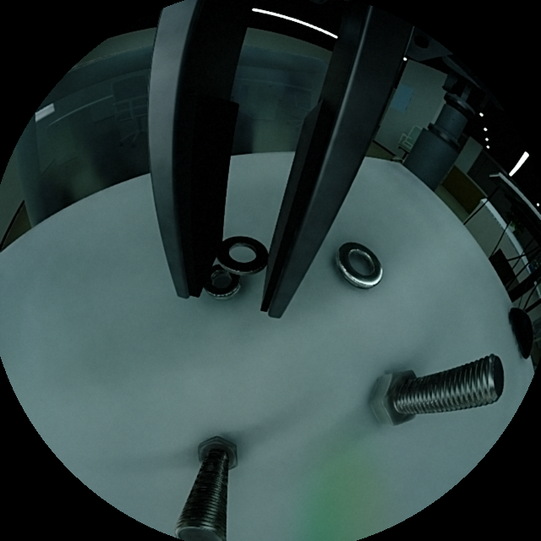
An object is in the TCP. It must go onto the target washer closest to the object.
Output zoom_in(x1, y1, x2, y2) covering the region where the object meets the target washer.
zoom_in(150, 210, 290, 350)
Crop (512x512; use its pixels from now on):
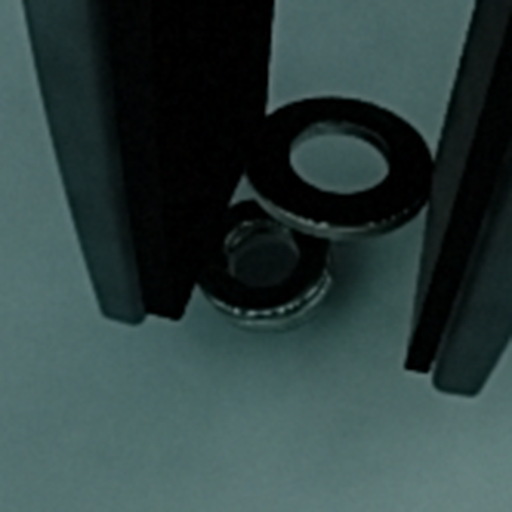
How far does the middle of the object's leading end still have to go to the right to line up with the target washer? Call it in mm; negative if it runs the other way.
-9.3
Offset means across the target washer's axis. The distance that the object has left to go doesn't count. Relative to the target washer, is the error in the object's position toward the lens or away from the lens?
Toward the lens
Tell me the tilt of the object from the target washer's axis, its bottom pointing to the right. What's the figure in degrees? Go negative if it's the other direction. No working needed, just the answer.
-2.7
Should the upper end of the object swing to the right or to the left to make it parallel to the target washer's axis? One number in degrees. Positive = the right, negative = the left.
-2.7
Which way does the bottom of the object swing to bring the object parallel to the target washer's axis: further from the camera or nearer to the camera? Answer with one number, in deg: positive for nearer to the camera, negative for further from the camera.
-8.6
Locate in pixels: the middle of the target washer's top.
(261, 253)
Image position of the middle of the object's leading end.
(338, 168)
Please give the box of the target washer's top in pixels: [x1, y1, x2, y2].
[192, 196, 330, 317]
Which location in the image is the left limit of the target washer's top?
(192, 254)
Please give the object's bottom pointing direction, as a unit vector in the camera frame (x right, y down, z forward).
[-0.20, 0.66, 0.72]
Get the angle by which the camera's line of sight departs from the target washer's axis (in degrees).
30.5°
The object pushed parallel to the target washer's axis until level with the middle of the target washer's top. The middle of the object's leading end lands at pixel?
(328, 291)
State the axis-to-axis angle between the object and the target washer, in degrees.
9.0°
